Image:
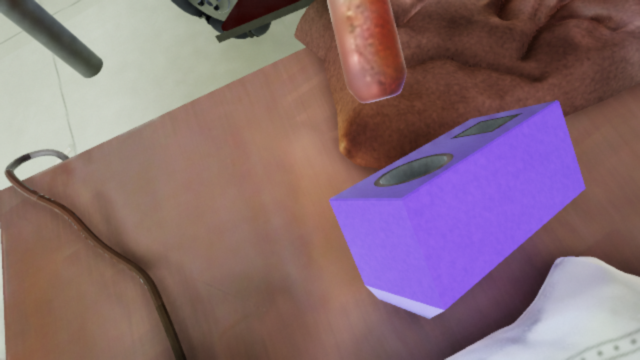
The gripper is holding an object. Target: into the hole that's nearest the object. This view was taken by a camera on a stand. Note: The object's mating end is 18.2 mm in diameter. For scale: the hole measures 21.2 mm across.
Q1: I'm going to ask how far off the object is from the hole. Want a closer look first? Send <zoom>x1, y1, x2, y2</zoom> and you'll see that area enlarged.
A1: <zoom>260, 0, 490, 230</zoom>
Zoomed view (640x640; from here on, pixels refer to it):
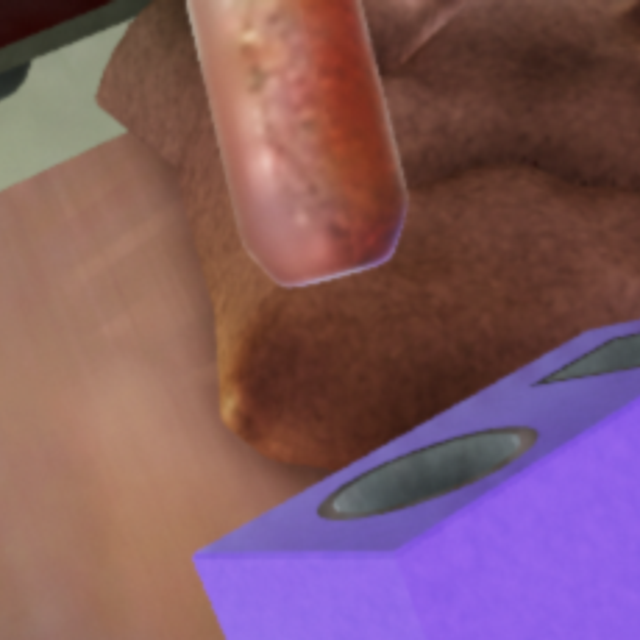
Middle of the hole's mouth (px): (424, 471)
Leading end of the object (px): (337, 276)
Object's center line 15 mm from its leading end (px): (304, 138)
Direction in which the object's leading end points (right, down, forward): [0.24, 0.96, 0.10]
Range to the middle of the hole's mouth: 12.9 cm

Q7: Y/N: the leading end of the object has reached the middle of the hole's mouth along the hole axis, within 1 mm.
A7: No
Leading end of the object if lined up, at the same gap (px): (348, 272)

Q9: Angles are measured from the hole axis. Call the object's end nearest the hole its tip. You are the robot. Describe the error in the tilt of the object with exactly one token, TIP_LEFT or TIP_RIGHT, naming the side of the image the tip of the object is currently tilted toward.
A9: TIP_LEFT

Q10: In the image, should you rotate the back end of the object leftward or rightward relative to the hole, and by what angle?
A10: Leftward, 7.8°

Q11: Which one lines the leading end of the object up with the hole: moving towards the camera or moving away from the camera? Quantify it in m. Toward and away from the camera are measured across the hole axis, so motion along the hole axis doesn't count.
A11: 0.001 m towards

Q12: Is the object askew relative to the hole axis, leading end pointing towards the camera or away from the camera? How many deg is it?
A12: 5.4° towards
